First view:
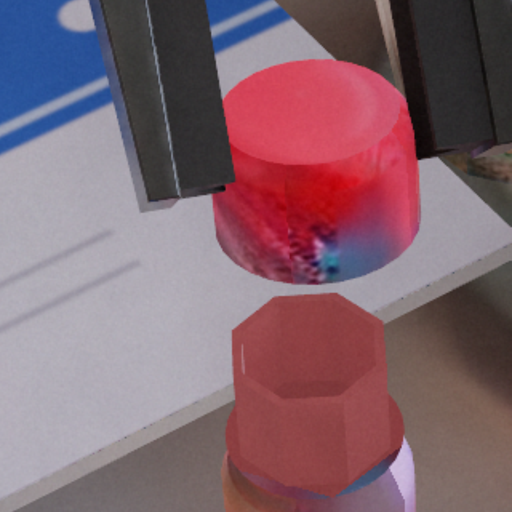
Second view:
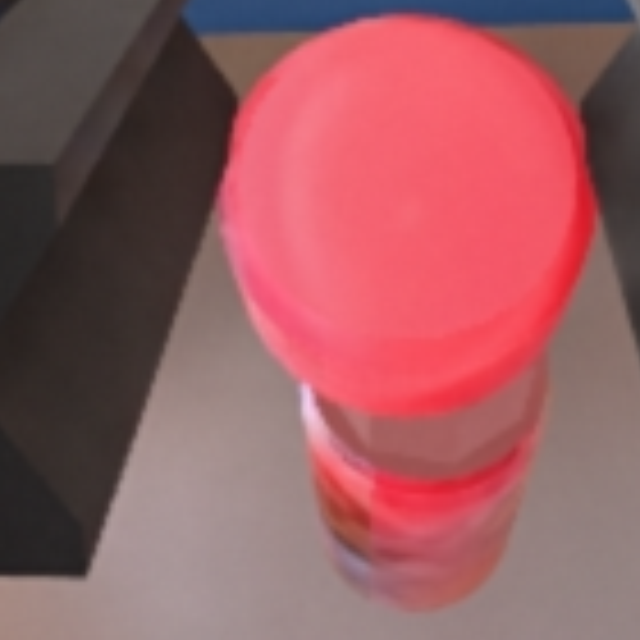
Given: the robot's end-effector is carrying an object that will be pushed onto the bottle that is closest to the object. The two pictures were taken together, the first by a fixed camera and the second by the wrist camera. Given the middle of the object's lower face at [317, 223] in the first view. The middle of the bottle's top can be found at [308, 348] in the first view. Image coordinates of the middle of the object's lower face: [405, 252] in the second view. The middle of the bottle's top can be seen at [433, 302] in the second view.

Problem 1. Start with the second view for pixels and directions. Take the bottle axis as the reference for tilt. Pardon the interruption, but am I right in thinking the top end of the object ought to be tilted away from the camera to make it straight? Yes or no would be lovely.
Yes
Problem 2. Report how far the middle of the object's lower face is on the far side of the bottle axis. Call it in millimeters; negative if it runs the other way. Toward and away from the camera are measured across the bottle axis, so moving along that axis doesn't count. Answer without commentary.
-4
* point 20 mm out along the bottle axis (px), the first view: [301, 250]
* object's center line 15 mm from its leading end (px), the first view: [310, 136]
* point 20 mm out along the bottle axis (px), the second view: [442, 217]
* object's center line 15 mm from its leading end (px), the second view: [406, 195]
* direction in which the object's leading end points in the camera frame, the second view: [0.03, 0.28, 0.96]
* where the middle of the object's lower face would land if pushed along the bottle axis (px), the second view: [401, 338]
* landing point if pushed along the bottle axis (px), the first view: [324, 326]
